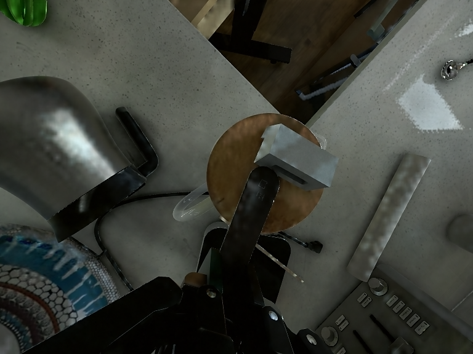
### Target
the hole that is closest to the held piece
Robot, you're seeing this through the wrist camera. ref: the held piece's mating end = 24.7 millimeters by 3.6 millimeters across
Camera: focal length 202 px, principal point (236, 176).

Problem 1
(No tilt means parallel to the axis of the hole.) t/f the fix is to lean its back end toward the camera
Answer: false
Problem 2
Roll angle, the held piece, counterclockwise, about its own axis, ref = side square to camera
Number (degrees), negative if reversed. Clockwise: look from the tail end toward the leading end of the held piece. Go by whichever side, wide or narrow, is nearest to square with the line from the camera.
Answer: -19
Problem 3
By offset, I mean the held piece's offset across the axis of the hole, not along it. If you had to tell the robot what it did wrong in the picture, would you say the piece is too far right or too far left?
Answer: I'd say it's too far left.
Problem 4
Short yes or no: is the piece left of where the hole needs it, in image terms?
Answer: Yes
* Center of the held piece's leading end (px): (269, 168)
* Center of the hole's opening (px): (289, 175)
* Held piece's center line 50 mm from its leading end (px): (244, 231)
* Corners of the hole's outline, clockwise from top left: (270, 167), (275, 164), (309, 183), (302, 184)
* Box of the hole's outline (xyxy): [270, 164, 309, 184]
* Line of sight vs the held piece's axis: 65°
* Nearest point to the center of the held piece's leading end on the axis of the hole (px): (289, 176)
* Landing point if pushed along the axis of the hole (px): (270, 167)
